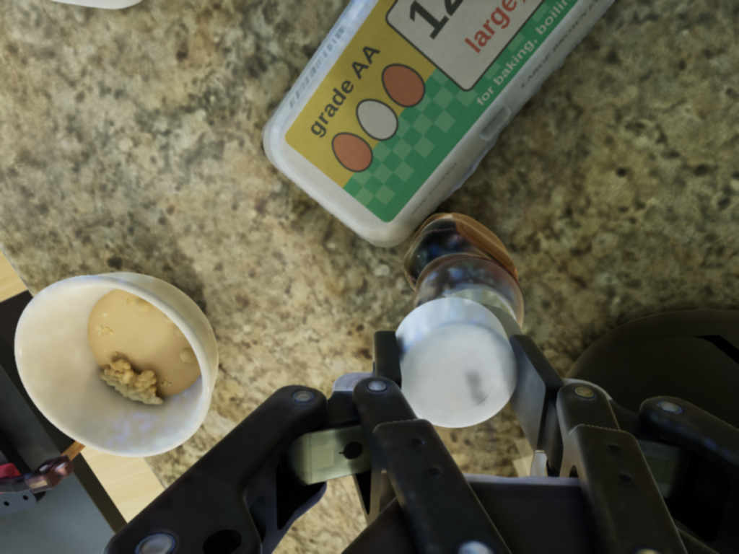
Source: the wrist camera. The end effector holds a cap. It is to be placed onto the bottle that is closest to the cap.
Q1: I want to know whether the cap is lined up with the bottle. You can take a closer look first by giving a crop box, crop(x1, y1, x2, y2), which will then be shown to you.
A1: crop(310, 180, 540, 410)
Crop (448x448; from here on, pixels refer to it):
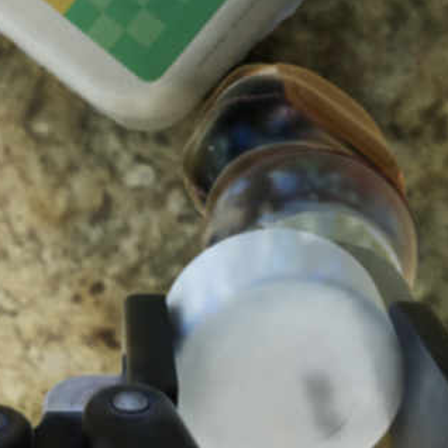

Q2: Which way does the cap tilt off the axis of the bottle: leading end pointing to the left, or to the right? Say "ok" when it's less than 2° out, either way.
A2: left

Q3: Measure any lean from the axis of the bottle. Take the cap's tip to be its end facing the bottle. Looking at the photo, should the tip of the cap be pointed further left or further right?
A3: It should be pointed further right.

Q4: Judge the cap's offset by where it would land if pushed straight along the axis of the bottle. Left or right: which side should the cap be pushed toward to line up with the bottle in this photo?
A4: right

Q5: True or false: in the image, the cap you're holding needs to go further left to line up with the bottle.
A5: False

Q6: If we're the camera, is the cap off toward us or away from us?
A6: toward us

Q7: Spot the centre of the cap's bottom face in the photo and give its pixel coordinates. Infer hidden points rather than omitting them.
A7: [271, 332]

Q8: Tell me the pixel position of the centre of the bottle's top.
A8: [324, 322]

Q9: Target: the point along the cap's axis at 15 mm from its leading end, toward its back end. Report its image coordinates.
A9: [282, 373]

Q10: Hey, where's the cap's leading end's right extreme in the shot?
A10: [383, 311]

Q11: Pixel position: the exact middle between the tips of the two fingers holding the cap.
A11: [272, 343]

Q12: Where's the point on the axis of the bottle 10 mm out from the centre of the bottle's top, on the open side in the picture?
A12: [330, 346]

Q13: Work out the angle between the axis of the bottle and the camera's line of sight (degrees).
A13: 27.6°

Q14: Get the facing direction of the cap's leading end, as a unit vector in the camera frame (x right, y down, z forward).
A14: [0.03, -0.31, 0.95]

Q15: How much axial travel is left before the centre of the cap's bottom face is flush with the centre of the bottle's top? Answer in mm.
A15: 16 mm

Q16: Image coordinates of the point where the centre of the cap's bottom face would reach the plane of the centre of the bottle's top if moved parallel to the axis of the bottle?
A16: [266, 295]

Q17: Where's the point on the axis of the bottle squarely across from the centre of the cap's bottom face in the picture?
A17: [334, 362]
